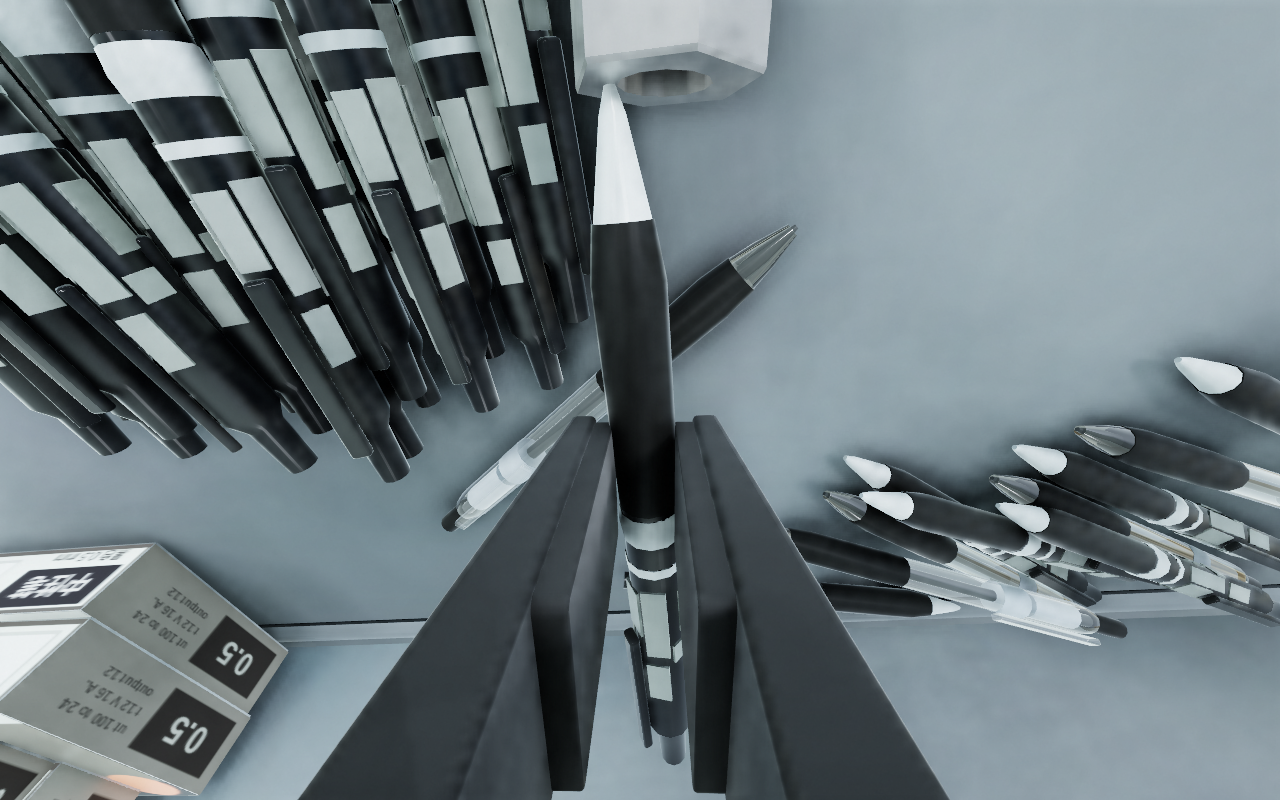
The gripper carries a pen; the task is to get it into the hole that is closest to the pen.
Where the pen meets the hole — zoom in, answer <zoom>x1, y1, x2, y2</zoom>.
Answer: <zoom>340, 30, 730, 420</zoom>
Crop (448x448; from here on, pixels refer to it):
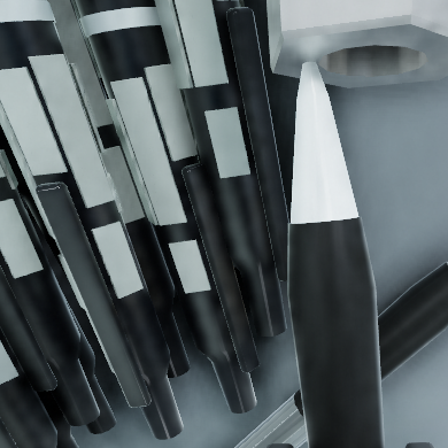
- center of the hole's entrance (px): [373, 62]
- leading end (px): [309, 63]
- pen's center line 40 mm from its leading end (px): [343, 415]
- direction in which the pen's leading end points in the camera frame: [-0.09, -0.90, -0.42]
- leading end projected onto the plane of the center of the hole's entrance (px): [309, 56]
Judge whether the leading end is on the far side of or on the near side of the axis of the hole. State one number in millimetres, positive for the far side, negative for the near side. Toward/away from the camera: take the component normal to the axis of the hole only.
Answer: -3
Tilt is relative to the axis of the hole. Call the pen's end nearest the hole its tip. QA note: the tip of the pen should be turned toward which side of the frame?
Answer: Right
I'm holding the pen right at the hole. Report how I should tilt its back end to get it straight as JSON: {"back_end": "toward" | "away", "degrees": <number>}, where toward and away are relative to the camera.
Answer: {"back_end": "toward", "degrees": 2}
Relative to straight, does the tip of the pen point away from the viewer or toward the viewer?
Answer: toward
